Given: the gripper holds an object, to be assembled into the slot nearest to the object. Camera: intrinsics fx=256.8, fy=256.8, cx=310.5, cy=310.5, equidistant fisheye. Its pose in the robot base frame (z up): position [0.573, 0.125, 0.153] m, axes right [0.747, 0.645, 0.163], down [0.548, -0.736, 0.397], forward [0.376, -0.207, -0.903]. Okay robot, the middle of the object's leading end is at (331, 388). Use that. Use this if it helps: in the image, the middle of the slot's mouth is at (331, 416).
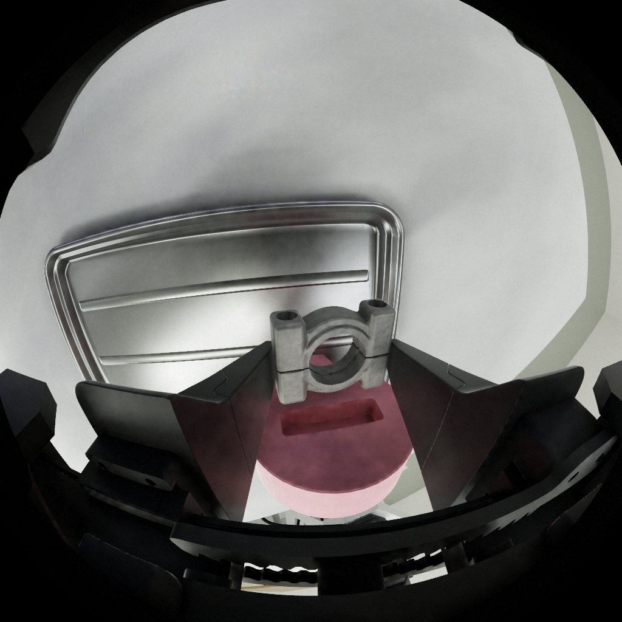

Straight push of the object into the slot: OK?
Not yet. Turn the object 5° clockwise, as seen from its rear end. Then slide it straight in.

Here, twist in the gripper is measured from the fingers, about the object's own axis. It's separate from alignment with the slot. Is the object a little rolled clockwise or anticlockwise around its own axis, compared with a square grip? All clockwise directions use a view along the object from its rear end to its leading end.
Anticlockwise

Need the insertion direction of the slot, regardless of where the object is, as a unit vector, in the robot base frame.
[0.66, -0.75, 0.00]
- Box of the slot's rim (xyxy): [279, 396, 385, 436]
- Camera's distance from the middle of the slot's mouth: 13.2 cm
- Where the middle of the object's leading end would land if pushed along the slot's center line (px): (329, 417)
